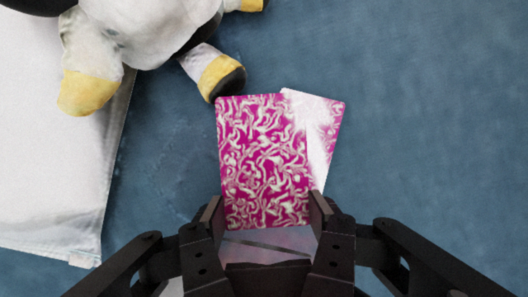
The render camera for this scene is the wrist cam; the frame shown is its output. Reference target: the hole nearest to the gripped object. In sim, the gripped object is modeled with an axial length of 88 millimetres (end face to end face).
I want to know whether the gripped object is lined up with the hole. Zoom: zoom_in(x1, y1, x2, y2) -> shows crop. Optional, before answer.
zoom_in(150, 30, 390, 270)
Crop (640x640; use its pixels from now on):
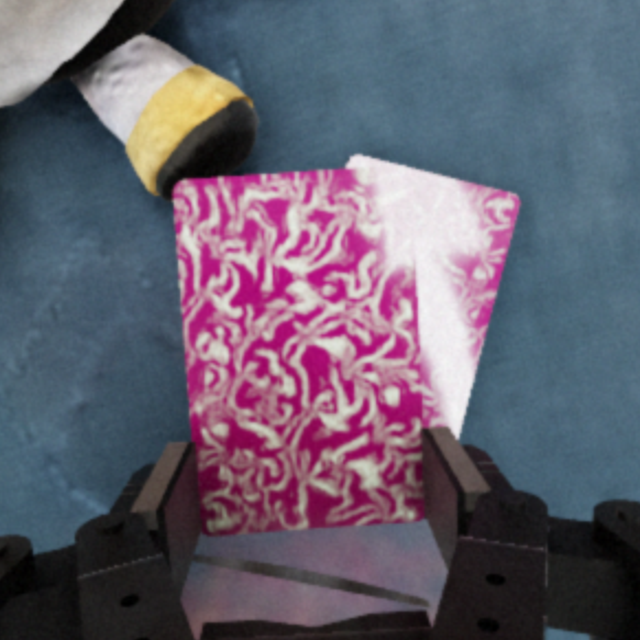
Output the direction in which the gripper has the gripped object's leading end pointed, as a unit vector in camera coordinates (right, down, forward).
[0.06, 0.99, 0.08]
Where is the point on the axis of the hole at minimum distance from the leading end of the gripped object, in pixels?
[315, 530]
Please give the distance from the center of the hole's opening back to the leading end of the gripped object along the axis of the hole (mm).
12.2 mm
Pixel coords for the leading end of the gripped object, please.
[314, 528]
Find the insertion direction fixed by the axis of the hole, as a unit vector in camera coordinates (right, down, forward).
[-0.20, 0.98, 0.08]
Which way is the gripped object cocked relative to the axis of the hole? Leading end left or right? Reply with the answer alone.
Right
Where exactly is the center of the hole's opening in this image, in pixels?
[305, 576]
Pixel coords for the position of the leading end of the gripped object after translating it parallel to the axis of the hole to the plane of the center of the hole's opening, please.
[304, 574]
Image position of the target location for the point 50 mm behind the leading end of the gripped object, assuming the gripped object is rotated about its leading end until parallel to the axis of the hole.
[356, 334]
